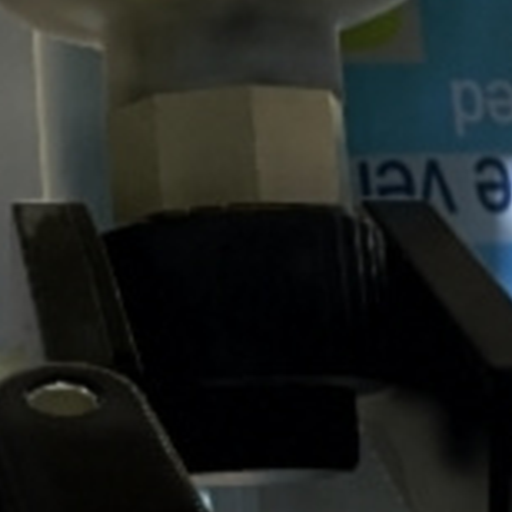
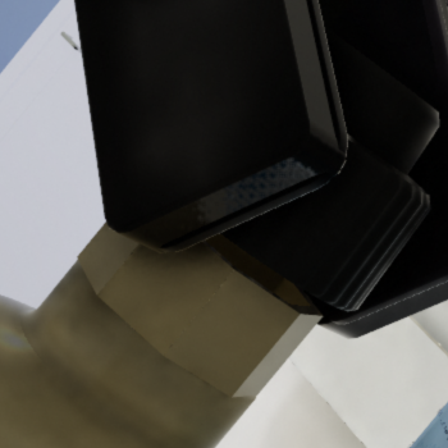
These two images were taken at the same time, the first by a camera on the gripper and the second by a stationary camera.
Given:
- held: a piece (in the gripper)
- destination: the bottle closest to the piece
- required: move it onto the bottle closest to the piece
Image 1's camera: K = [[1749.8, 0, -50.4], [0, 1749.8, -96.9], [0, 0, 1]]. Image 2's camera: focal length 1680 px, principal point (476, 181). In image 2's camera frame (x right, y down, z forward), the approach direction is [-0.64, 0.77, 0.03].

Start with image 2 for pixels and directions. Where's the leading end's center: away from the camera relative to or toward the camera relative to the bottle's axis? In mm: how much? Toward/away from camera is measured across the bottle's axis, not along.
Toward, 0.5 mm

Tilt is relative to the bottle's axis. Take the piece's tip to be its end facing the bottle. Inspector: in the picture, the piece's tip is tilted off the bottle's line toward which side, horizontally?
Right

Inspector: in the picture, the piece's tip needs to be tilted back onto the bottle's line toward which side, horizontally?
Left

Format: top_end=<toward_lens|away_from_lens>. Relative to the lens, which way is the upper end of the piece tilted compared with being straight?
top_end=away_from_lens

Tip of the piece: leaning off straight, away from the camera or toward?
Toward

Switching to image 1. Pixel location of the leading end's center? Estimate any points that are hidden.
(228, 240)

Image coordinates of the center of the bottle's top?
(234, 221)

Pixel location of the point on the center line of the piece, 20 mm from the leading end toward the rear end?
(250, 471)

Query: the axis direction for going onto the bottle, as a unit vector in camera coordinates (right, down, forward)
[-0.04, -0.95, 0.32]

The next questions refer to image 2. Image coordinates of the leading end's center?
(241, 230)

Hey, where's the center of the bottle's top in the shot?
(235, 246)

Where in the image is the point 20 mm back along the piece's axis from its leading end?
(363, 64)

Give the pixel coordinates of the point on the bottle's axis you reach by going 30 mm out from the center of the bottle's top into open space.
(430, 9)

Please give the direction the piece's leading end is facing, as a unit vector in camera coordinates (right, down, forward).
[-0.59, 0.80, 0.00]

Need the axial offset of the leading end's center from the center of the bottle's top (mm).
1.8 mm

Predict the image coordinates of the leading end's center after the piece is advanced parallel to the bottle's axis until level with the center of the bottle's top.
(230, 243)

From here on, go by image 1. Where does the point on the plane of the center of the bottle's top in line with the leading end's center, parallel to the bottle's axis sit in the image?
(226, 221)

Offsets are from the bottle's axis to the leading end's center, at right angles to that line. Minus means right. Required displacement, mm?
-0.7 mm

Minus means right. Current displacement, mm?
0.7 mm
